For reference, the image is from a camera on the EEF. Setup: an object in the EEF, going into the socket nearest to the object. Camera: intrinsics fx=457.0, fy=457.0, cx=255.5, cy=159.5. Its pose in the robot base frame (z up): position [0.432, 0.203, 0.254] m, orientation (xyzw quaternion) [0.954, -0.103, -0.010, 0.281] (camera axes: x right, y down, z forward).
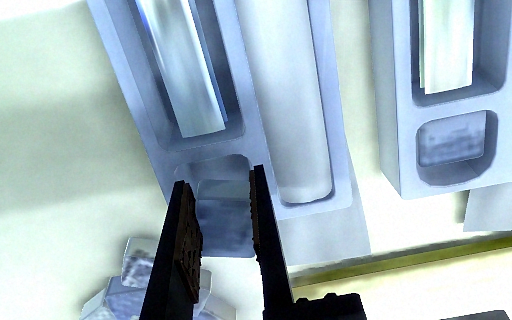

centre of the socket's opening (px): (217, 189)
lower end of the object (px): (228, 207)
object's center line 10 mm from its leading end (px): (227, 220)
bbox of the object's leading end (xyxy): [198, 177, 259, 235]
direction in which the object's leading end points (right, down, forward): [-0.03, -0.49, 0.87]
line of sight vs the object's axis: 35.5°
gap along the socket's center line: 13.7 mm
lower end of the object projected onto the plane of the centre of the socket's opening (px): (228, 189)
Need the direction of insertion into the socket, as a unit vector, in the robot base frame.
[0.00, 0.00, -1.00]
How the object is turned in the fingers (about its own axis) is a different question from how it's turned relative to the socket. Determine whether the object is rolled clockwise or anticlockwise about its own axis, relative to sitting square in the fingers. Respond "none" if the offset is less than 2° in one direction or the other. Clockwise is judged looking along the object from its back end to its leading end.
clockwise
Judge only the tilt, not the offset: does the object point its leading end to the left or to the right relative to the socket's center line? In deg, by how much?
0.9° right
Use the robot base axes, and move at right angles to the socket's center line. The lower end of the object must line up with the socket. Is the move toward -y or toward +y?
+y
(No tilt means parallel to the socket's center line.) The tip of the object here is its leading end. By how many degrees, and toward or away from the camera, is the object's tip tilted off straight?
2.9 degrees, away from the camera.
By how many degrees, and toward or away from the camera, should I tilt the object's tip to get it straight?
2.9 degrees, toward the camera.
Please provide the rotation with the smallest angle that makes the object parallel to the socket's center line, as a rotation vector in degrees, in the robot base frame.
[3, 0, 0]
